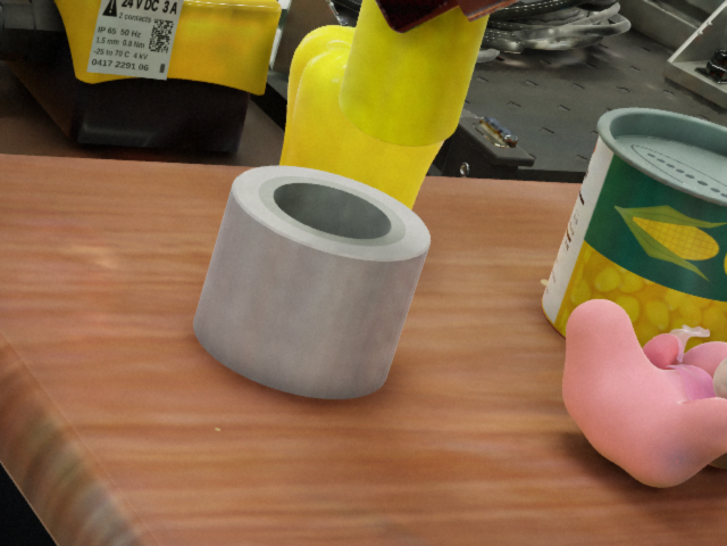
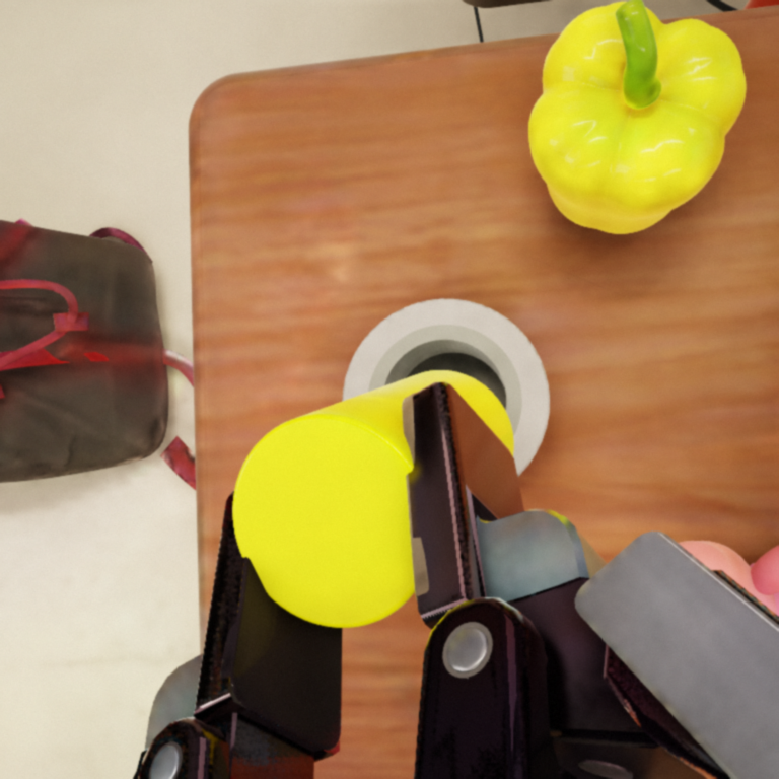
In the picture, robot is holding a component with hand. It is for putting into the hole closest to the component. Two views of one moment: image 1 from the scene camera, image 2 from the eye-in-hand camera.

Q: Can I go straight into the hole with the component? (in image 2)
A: Not yet. Swing the component's tail end 10 degrees right and 12 degrees up in the image, pivoting on its leading end. Move the component 2.8 mm left and 10.5 mm up in the image. Then slide it straight in.
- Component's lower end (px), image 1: (398, 110)
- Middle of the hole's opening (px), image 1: (332, 210)
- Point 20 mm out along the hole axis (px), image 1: (354, 137)
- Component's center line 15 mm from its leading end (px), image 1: (411, 59)
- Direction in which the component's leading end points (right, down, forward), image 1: [-0.20, 0.76, 0.62]
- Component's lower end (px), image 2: (442, 441)
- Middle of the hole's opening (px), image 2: (443, 401)
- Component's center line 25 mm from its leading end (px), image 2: (403, 468)
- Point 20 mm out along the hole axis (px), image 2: (435, 395)
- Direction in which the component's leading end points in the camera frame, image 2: [0.33, -0.12, 0.94]
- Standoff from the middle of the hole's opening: 32.5 mm
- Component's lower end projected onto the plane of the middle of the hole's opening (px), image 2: (455, 444)
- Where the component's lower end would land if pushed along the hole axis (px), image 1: (360, 230)
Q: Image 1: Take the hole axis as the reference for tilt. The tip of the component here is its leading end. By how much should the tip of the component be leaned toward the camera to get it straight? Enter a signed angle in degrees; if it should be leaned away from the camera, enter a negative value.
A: 15°
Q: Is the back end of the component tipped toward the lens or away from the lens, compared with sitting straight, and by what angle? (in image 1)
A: Toward the lens, 15°
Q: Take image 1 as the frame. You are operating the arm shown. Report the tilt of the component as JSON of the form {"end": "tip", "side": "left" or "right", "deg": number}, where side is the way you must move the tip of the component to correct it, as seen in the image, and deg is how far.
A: {"end": "tip", "side": "left", "deg": 2}
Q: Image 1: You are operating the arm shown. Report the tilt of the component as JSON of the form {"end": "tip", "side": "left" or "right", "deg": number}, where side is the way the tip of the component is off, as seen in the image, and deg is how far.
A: {"end": "tip", "side": "right", "deg": 2}
